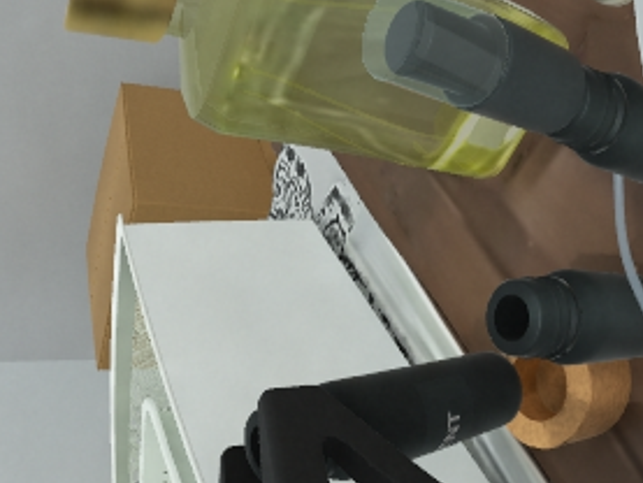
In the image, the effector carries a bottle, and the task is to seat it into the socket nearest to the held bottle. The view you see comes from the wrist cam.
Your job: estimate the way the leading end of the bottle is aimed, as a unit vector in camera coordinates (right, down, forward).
[0.74, -0.06, 0.67]
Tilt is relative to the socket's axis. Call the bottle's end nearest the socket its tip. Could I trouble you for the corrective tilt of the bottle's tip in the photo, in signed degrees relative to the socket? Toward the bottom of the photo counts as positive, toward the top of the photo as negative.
+5.4°
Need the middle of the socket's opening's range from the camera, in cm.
19.9 cm
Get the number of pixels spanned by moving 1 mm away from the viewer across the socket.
2.3
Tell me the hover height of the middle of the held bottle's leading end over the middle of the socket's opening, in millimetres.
23.4 mm
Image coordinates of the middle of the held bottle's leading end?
(493, 388)
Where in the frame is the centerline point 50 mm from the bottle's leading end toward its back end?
(371, 422)
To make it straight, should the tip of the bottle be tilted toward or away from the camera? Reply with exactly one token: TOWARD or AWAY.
TOWARD
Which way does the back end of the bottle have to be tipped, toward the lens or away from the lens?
Away from the lens
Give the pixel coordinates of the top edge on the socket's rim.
(532, 347)
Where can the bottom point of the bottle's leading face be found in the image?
(499, 426)
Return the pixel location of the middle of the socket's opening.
(537, 384)
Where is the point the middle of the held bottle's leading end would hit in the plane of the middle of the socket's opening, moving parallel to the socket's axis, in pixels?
(541, 382)
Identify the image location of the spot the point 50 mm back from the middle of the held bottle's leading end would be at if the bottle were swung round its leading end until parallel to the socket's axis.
(354, 404)
